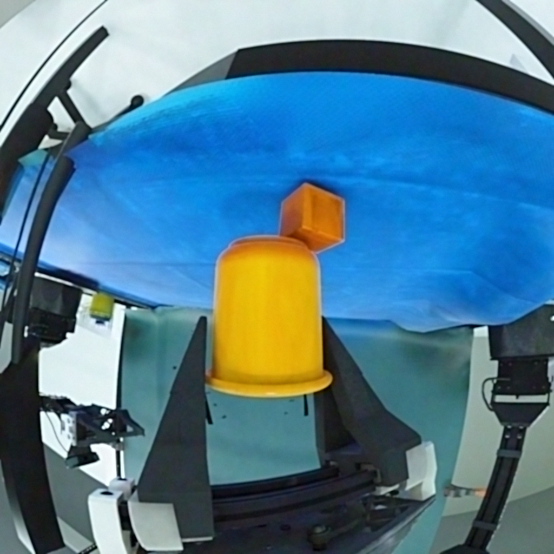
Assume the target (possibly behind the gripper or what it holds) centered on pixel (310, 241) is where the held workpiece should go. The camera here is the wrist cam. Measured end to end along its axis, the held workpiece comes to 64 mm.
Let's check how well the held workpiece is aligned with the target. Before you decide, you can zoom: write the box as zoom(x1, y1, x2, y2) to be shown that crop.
zoom(140, 150, 370, 380)
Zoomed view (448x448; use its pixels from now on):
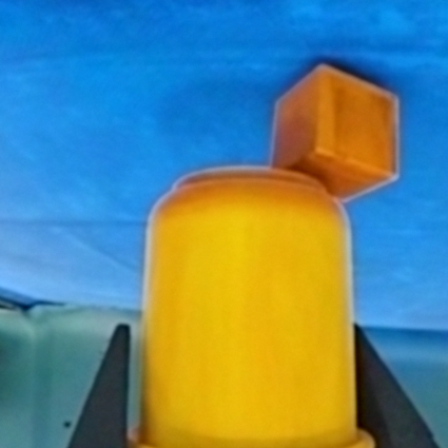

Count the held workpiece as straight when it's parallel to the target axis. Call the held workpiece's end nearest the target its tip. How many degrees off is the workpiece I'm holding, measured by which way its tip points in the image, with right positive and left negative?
-5°

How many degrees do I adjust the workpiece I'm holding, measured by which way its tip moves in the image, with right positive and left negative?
5°

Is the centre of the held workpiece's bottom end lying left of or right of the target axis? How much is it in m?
left, 0.0208 m

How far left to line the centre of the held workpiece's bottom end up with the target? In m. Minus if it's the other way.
-0.0208

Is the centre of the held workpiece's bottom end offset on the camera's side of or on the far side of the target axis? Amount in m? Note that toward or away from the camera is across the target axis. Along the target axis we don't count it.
camera's side, 0.0050 m

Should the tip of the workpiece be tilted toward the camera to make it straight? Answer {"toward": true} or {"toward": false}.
{"toward": false}

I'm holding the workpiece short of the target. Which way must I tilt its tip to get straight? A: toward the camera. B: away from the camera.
B
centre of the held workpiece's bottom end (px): (249, 191)
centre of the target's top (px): (331, 179)
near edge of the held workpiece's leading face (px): (245, 166)
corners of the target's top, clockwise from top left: (266, 180), (315, 149), (399, 178), (344, 202)
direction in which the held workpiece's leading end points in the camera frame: [0.01, -0.98, 0.17]
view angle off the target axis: 68°
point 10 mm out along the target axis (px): (329, 215)
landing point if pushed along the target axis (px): (252, 165)
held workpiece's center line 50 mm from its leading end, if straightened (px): (228, 394)
